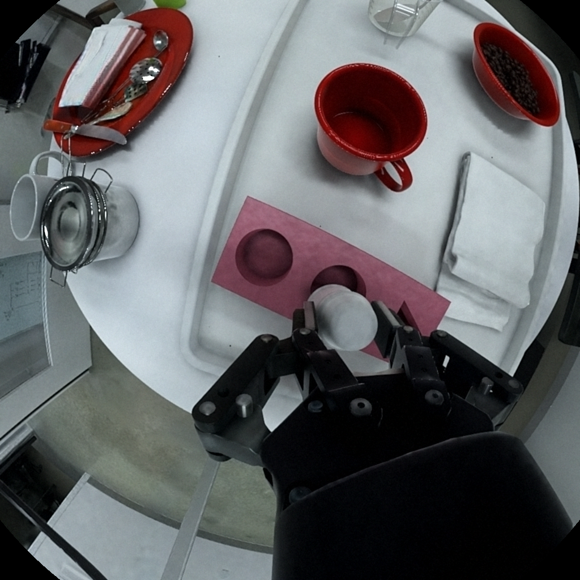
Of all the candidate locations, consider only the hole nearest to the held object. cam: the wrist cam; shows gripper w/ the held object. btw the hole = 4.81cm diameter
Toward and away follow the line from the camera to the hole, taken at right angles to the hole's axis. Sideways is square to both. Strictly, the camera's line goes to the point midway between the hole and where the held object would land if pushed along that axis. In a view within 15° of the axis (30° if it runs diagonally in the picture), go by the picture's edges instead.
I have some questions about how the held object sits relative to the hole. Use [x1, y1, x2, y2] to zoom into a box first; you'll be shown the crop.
[240, 230, 440, 430]
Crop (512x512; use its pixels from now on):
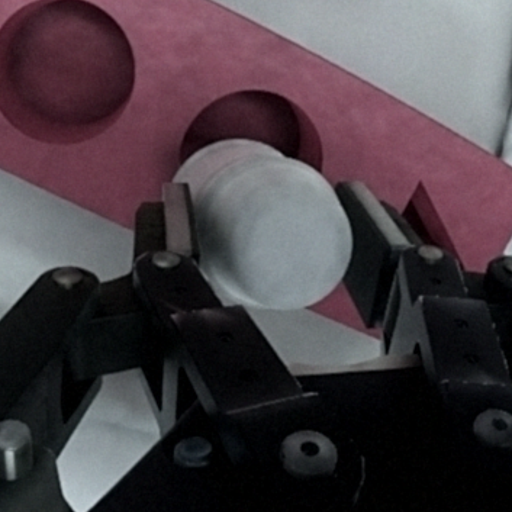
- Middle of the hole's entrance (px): (251, 162)
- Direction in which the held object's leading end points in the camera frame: [0.00, -0.02, 1.00]
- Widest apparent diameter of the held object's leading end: 144 px
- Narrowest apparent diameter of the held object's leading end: 139 px
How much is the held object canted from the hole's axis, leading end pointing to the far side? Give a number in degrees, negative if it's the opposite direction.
10
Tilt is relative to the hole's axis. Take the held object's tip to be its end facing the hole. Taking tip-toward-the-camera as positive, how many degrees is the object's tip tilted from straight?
-10 degrees
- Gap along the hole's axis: 10.9 mm
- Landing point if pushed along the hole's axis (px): (233, 201)
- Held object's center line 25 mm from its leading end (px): (251, 221)
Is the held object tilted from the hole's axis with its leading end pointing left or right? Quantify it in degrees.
7° left
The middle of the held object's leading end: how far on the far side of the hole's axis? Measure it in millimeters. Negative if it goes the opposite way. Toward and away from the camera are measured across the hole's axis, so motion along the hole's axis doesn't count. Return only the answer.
9.4
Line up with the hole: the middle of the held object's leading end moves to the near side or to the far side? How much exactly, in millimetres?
9.4 mm to the near side
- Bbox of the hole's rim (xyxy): [178, 89, 322, 231]
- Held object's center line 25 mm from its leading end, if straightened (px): (247, 239)
